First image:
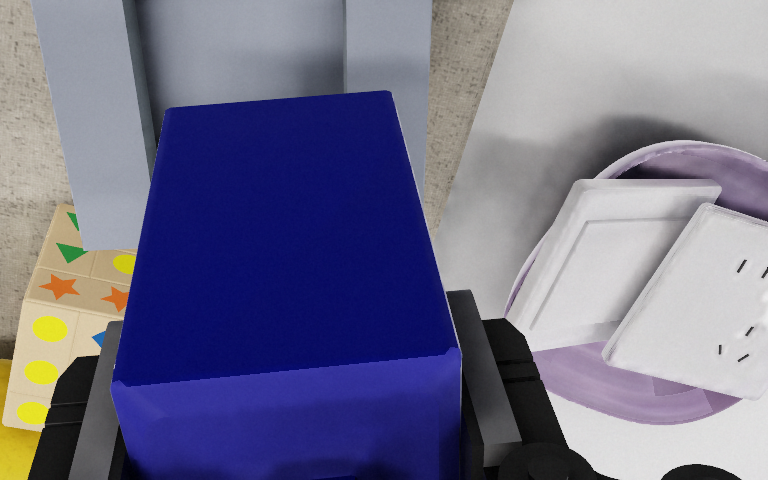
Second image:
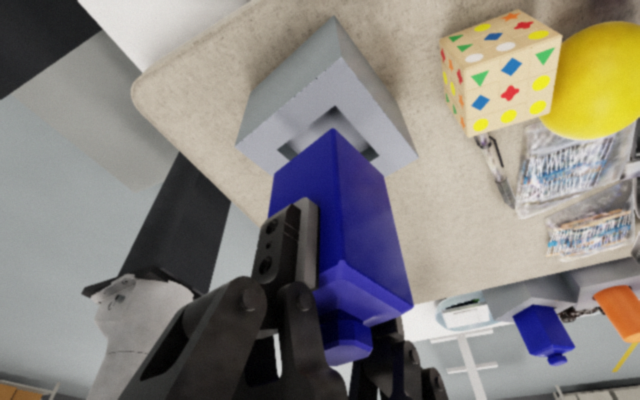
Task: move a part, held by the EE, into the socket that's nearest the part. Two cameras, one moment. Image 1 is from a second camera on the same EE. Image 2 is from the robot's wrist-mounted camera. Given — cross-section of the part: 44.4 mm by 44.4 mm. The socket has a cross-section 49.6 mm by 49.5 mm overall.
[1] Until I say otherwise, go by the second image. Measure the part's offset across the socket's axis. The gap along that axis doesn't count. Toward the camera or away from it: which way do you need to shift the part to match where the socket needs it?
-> Away
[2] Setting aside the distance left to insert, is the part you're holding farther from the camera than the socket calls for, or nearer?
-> Nearer
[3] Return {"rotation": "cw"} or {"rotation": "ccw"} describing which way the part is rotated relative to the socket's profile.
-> {"rotation": "ccw"}
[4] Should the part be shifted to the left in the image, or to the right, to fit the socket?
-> It should be shifted to the right.
